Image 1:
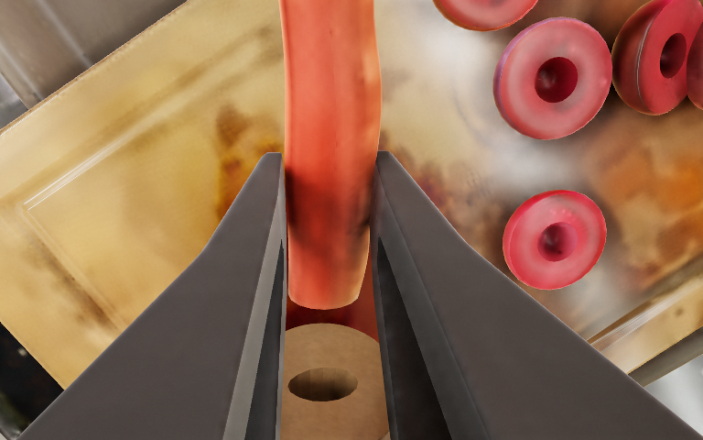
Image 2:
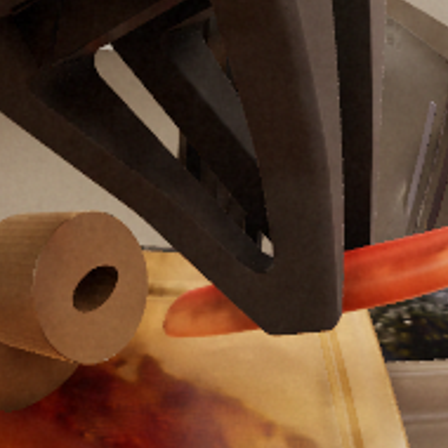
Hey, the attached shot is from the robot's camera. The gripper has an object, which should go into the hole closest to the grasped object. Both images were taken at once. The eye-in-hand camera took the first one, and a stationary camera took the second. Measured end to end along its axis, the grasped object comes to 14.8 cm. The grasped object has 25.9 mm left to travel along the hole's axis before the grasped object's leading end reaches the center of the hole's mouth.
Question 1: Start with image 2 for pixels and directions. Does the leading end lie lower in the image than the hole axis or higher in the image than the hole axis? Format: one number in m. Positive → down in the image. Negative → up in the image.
0.004
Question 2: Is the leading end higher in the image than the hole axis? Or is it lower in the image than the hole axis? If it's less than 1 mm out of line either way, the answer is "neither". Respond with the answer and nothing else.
lower
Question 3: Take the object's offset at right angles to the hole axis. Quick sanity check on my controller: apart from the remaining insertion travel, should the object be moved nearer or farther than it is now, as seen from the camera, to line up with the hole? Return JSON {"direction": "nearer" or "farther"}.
{"direction": "nearer"}
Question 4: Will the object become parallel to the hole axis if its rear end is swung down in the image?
yes
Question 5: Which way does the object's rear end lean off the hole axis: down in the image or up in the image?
up
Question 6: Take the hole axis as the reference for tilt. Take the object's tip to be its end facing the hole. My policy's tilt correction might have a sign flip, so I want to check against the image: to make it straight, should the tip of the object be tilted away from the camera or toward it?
The tip should be tilted toward the camera.
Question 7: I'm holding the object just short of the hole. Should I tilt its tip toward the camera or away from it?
Toward the camera.
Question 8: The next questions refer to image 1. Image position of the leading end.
(326, 296)
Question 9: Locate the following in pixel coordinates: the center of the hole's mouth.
(323, 383)
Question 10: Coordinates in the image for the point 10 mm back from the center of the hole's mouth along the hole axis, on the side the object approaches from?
(324, 358)
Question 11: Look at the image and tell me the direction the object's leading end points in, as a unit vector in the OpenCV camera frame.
[-0.05, 0.60, 0.79]
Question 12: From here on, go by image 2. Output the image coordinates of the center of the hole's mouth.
(96, 288)
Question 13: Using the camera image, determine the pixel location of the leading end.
(179, 315)
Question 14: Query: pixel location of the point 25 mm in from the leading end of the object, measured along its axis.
(267, 298)
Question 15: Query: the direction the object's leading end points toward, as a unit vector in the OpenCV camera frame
[-0.68, 0.30, 0.67]
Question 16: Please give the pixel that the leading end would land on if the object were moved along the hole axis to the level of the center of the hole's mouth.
(101, 306)
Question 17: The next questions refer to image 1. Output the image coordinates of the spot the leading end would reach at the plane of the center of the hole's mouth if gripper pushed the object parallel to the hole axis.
(324, 366)
